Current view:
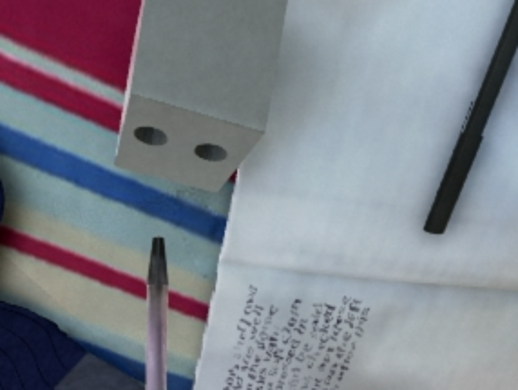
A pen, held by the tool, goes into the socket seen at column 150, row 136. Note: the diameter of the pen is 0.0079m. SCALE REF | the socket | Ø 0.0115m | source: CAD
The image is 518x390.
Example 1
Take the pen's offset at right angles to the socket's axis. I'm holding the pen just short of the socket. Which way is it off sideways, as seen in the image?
Right.
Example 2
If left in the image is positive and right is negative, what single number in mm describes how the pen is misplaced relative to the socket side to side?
-8 mm
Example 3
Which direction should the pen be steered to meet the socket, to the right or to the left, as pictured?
It should be steered to the left.
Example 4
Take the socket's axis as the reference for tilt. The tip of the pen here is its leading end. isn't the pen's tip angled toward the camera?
yes
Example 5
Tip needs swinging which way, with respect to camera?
Away from the camera.
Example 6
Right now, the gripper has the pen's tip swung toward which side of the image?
Left
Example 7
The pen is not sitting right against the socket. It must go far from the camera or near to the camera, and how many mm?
Near to the camera, by 6 mm.
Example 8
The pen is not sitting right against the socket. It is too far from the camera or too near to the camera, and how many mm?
Too far from the camera, by 6 mm.
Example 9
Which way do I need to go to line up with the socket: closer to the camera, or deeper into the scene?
Closer to the camera.
